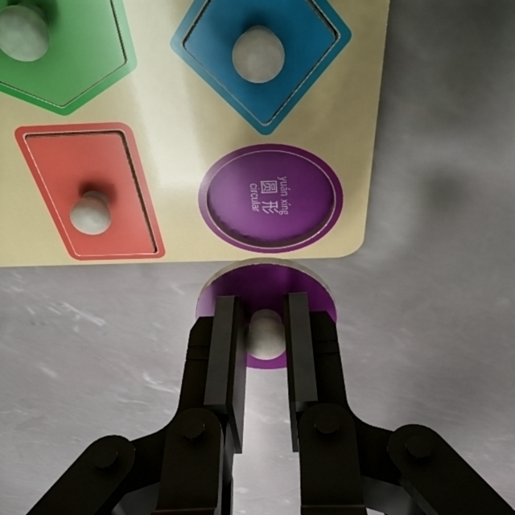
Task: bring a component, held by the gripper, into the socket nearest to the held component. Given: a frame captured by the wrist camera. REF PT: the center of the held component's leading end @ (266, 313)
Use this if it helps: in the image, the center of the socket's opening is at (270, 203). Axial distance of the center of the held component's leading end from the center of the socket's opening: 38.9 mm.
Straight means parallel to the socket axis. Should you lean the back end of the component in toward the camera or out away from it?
away
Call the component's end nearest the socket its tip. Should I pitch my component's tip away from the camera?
No.
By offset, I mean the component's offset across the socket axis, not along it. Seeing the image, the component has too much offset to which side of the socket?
The left
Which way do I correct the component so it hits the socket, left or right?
right
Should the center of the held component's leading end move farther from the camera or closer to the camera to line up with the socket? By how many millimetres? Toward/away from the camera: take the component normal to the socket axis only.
9.9 mm closer
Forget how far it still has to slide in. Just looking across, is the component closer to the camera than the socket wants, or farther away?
farther away
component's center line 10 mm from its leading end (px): (265, 336)
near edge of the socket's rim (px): (271, 150)
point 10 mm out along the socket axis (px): (270, 224)
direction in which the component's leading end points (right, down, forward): [0.03, -0.58, 0.81]
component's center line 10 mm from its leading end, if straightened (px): (265, 340)
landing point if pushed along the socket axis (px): (267, 224)
